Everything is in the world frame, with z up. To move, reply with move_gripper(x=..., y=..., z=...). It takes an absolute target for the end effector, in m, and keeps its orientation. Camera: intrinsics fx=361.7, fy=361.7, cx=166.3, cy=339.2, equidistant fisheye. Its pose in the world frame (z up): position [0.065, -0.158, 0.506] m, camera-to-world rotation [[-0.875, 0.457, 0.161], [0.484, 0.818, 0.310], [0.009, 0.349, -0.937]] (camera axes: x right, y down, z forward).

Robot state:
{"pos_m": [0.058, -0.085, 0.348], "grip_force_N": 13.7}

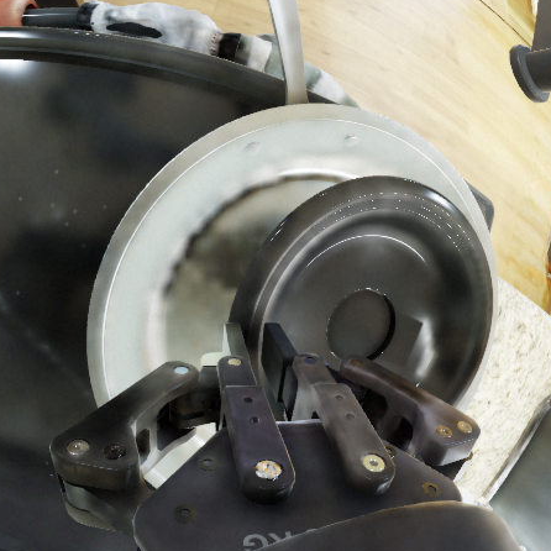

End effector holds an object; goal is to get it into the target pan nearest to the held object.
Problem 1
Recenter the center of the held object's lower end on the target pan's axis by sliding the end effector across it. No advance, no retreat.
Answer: move_gripper(x=0.074, y=-0.072, z=0.348)
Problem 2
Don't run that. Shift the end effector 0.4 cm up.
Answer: move_gripper(x=0.058, y=-0.085, z=0.352)
